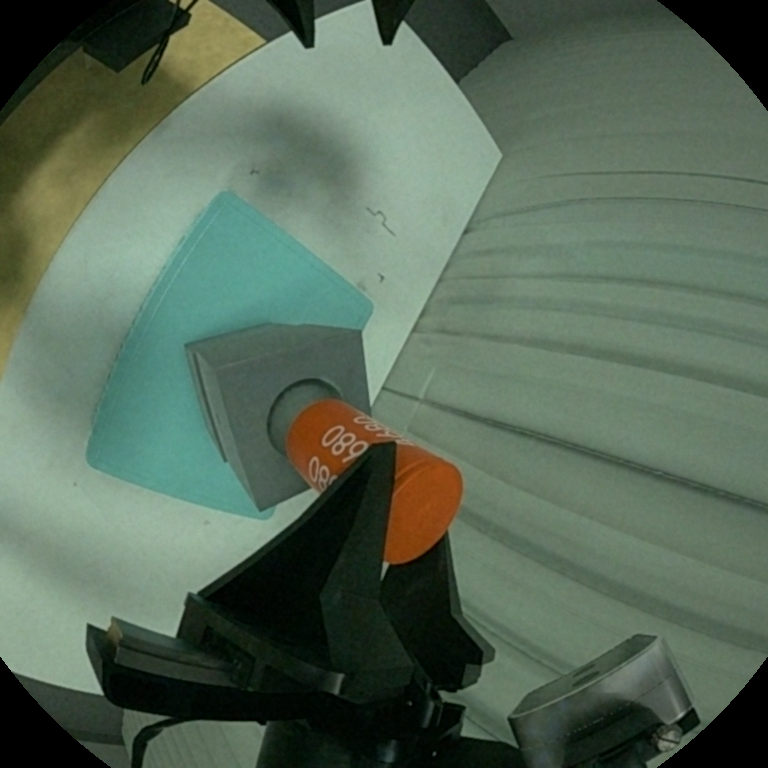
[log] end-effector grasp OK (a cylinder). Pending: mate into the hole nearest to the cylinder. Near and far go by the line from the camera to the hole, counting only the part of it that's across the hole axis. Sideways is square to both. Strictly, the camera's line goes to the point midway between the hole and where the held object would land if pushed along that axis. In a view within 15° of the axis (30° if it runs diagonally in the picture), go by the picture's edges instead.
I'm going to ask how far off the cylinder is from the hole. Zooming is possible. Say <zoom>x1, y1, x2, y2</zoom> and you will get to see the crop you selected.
<zoom>240, 320, 500, 580</zoom>
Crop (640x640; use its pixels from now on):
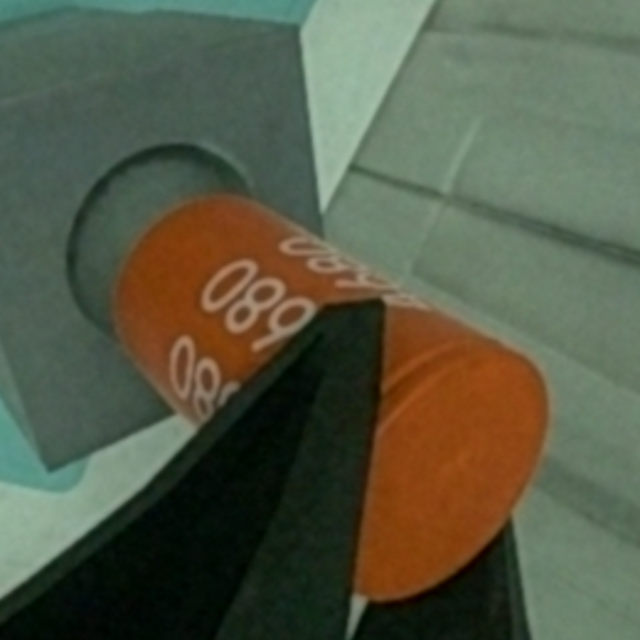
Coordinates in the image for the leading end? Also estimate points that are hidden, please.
(208, 292)
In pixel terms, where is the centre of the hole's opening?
(168, 249)
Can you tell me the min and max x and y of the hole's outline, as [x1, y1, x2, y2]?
[67, 143, 257, 348]
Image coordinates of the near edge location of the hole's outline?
(88, 193)
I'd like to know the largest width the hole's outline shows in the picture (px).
213 px
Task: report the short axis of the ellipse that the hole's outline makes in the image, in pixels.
180 px
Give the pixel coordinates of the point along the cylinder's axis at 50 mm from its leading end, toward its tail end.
(338, 398)
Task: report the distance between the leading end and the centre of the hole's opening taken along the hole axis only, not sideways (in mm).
15.0 mm
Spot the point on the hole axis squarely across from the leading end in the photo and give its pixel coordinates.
(199, 269)
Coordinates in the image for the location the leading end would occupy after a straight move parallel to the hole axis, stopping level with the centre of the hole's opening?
(177, 271)
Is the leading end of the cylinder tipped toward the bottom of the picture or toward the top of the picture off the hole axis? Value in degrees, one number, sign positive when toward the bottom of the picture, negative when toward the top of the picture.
-4
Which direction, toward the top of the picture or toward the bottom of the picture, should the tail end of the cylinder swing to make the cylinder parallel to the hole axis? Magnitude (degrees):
up, 4 degrees
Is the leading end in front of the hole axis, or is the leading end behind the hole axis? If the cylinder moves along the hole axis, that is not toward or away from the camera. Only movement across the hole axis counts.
behind
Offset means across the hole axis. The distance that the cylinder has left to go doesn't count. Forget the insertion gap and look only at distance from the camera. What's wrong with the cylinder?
Too far from the camera.
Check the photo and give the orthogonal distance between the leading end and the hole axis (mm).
6.2 mm
